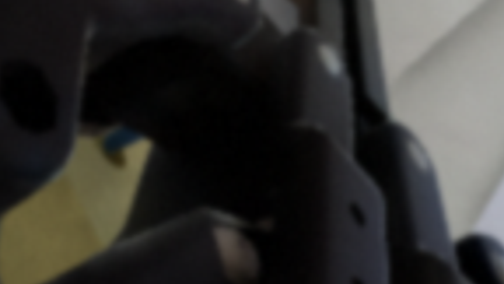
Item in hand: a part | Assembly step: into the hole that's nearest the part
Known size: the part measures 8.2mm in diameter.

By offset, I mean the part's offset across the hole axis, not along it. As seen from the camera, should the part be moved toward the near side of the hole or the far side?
far
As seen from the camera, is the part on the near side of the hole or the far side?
near
